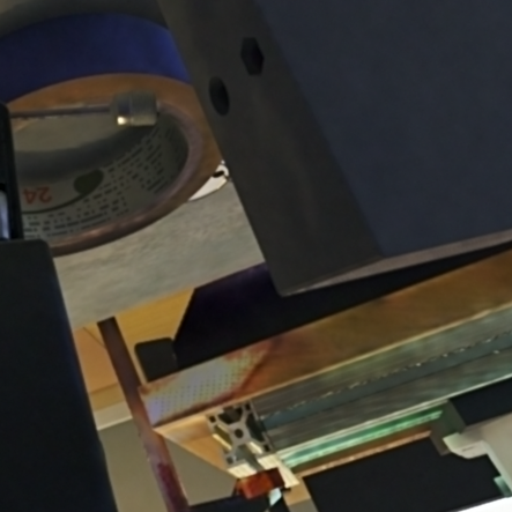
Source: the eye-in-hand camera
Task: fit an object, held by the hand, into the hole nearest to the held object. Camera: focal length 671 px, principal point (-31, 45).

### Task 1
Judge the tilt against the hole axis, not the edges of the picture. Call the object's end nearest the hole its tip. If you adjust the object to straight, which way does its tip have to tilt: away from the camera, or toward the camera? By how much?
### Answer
Away from the camera, 11 degrees

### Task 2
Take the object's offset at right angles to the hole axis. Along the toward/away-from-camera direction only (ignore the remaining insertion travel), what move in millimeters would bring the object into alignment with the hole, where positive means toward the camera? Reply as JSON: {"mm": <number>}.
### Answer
{"mm": 5.3}

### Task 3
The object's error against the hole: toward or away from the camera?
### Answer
Away

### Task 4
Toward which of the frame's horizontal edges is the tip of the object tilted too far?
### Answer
Toward the bottom edge

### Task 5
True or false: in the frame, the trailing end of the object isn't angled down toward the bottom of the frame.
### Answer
True
